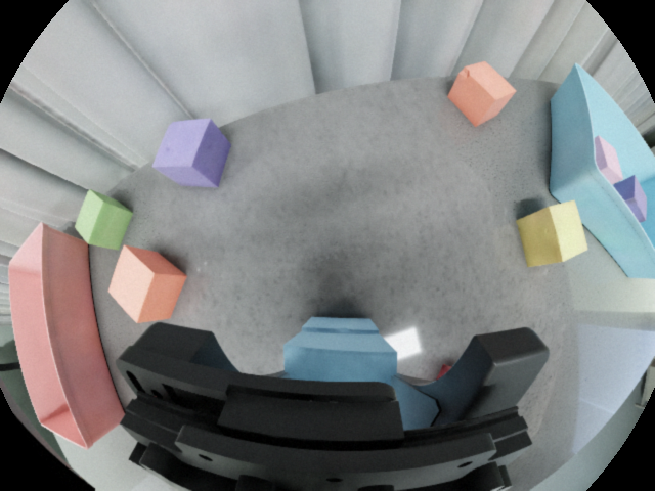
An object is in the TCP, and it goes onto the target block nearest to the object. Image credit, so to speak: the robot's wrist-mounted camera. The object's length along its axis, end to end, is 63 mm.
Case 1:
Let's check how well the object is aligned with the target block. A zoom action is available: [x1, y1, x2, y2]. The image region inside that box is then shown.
[270, 260, 420, 410]
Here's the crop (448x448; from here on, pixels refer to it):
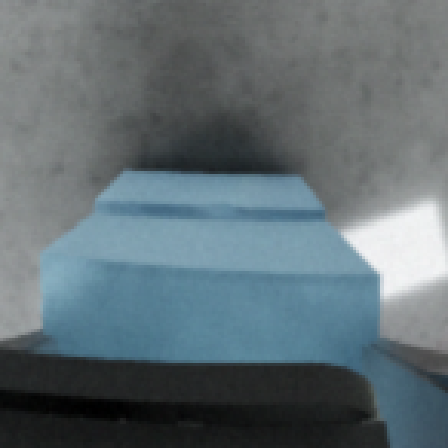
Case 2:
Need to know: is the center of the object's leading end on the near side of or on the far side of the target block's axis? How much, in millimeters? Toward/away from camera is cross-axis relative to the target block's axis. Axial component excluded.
1 mm to the far side
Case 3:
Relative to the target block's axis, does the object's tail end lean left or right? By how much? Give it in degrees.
0°
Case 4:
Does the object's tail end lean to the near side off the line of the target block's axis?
yes
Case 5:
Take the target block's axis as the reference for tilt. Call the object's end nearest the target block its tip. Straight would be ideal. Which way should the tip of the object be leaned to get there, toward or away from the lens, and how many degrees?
Toward the lens, 4°
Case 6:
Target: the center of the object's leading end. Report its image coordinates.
(206,328)
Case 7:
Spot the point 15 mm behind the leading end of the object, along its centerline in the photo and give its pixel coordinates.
(205,345)
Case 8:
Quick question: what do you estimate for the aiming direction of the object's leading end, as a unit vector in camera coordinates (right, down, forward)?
[0.06, 0.22, 0.97]
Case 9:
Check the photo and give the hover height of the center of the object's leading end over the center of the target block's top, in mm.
3
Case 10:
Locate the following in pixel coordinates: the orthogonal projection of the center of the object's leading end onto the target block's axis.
(206,325)
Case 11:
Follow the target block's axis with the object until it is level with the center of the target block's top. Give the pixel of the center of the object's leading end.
(206,325)
